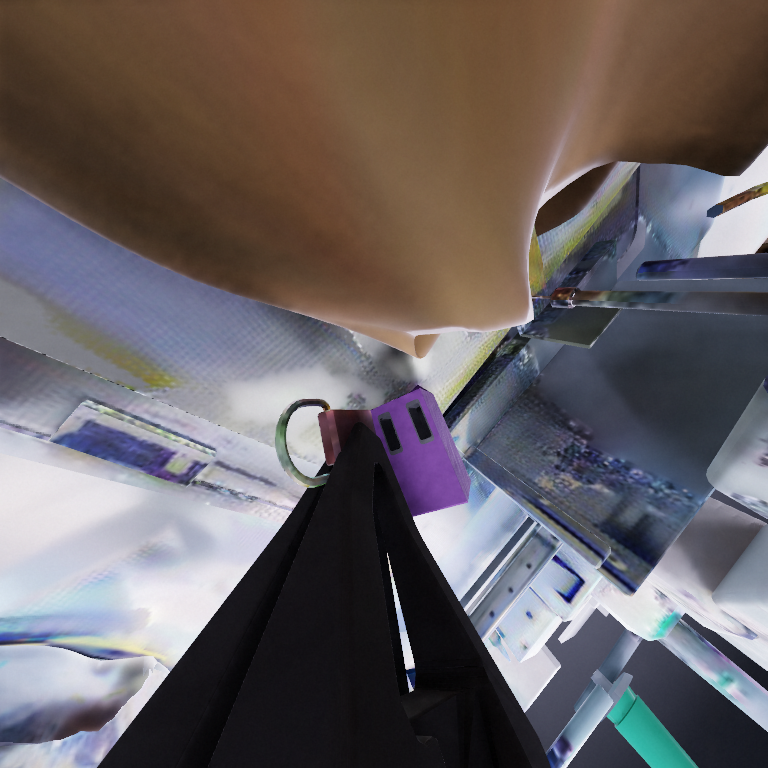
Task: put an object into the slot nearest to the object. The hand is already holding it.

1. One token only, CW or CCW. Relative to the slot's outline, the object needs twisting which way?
CCW

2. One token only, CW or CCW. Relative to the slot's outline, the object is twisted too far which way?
CW

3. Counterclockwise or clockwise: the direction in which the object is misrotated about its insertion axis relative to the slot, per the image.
clockwise

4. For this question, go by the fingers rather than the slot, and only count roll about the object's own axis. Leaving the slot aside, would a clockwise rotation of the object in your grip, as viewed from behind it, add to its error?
Yes

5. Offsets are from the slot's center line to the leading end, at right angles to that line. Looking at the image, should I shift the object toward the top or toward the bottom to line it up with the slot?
Shift it toward the bottom of the image.

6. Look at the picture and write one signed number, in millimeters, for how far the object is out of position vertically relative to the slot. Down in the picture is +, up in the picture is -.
-3 mm
